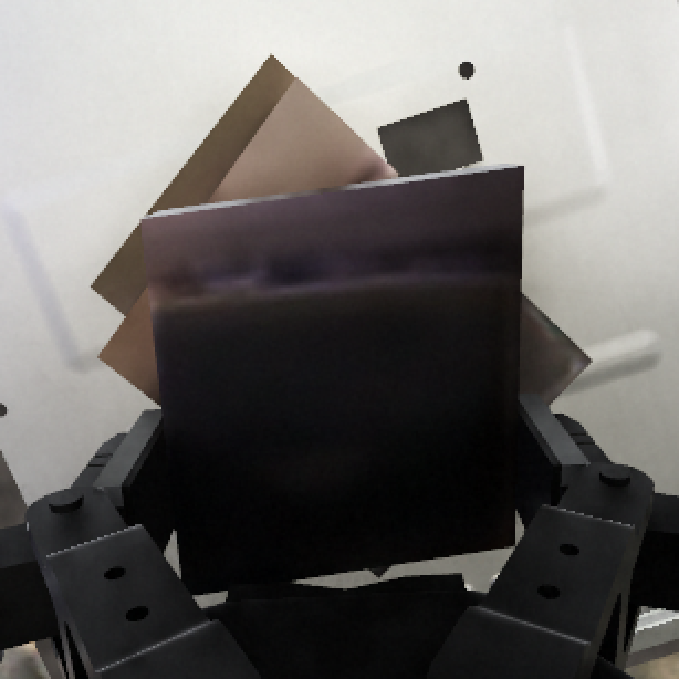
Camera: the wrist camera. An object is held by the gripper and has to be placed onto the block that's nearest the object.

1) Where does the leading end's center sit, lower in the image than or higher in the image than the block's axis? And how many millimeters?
Lower, 4.8 mm
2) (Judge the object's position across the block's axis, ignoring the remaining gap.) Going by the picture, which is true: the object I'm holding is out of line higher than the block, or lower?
lower
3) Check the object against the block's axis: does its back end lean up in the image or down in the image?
Down
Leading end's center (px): (339, 374)
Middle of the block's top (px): (340, 349)
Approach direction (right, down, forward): [-0.04, -0.20, 0.98]
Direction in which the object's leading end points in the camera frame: [-0.04, -0.29, 0.96]
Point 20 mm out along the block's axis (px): (340, 370)
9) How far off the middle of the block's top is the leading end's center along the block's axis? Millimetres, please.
Can't tell exactly when looking along the axis: about 0 to 15 mm. A side view would settle it.
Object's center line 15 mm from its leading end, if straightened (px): (338, 392)
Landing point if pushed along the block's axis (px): (339, 370)
